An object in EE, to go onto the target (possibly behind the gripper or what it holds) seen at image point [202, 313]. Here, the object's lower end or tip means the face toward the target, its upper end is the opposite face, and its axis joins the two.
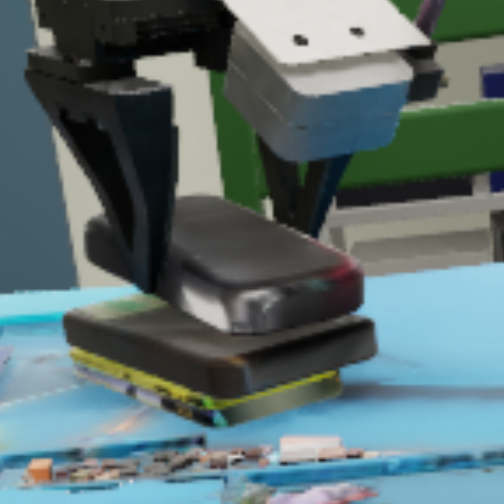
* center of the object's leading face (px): (216, 280)
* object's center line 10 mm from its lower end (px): (215, 254)
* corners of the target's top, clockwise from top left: (54, 310), (190, 278), (377, 316), (219, 359)
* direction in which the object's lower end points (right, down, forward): [0.03, 0.89, 0.46]
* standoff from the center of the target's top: 10.7 mm
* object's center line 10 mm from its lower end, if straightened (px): (212, 253)
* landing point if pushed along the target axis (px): (220, 309)
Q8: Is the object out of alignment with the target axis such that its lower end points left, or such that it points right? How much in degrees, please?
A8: 5° left
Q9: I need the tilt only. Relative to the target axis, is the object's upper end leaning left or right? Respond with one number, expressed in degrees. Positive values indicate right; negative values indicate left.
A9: +5
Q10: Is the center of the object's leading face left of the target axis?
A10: no
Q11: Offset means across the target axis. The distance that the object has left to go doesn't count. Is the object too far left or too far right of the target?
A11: right
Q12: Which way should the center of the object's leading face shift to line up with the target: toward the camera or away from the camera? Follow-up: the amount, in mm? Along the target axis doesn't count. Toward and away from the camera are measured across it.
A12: Unclear from this view: probably between 15.0 mm toward and 11.0 mm away. A closer look or another angle would help.
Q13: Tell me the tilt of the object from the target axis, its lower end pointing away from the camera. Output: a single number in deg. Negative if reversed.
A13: +8
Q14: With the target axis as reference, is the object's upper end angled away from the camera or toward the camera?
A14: toward
